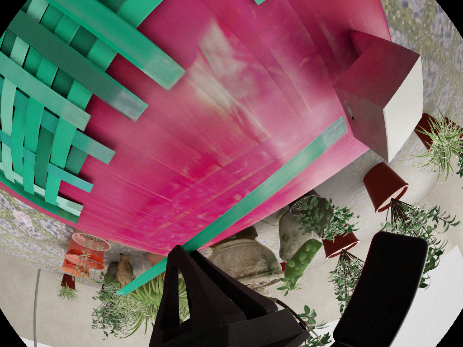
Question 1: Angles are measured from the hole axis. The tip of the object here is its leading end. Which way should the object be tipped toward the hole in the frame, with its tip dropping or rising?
rising
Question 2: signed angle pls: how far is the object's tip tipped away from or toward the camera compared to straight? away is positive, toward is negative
+2°
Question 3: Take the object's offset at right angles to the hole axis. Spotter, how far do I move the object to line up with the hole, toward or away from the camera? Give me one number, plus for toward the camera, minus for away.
+4.6 mm
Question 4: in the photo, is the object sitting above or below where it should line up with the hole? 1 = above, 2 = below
2
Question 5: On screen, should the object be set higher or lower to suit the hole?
higher
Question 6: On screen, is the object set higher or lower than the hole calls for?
lower
